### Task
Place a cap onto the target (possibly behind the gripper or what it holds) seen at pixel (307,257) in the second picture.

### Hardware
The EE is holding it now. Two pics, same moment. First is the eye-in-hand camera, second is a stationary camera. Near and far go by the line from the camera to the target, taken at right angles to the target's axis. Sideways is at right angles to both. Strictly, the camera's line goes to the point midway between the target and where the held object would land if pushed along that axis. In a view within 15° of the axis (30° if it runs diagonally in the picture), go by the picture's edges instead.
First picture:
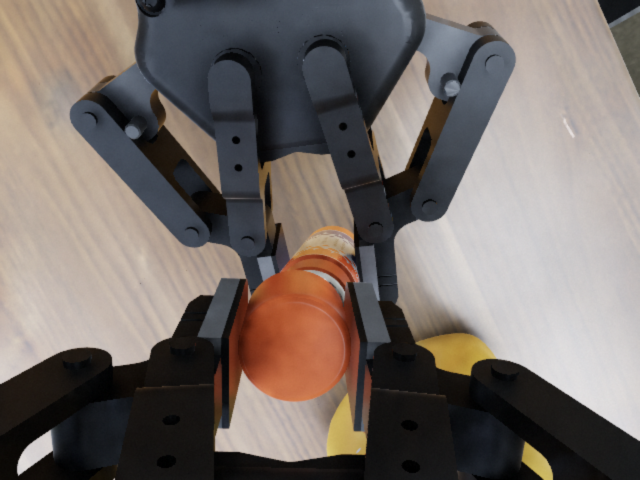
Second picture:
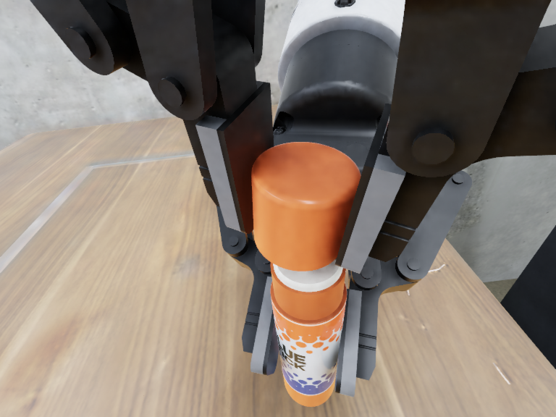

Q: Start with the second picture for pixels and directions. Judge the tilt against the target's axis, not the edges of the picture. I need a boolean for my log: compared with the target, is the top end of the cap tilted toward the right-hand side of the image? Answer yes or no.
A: yes
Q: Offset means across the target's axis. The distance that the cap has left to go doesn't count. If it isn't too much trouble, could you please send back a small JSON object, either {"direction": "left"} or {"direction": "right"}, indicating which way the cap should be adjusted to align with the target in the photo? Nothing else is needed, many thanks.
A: {"direction": "right"}
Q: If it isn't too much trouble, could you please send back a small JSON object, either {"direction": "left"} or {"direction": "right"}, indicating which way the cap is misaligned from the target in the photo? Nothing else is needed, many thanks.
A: {"direction": "left"}
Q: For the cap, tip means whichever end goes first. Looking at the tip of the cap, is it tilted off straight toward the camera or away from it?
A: Away
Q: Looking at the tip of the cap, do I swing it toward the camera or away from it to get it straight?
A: Toward
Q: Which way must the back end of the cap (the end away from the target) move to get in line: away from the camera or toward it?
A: Away from the camera
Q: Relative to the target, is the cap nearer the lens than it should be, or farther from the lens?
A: Farther
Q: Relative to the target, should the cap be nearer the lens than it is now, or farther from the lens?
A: Nearer
